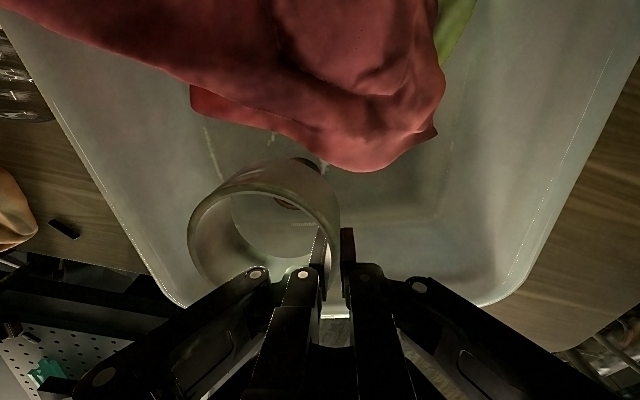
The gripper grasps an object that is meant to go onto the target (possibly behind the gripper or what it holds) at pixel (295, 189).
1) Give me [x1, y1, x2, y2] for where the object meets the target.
[170, 120, 360, 310]
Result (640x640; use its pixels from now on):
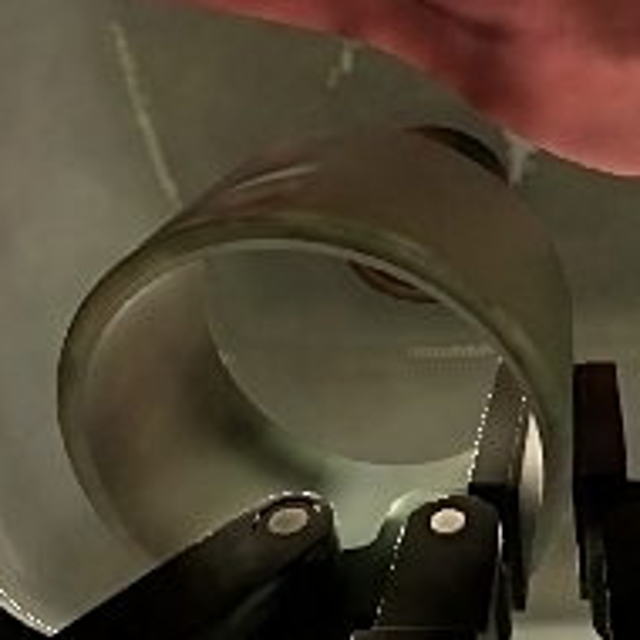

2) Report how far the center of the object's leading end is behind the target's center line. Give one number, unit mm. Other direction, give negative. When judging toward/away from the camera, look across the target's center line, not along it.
-0.1

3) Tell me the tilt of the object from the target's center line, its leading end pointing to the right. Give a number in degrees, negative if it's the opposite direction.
4

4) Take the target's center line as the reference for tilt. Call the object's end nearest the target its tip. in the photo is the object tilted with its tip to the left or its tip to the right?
right
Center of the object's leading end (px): (375, 323)
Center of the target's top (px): (422, 234)
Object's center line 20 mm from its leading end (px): (352, 376)
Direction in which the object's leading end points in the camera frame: [0.08, -0.44, 0.90]
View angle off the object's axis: 33°
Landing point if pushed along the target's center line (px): (404, 228)
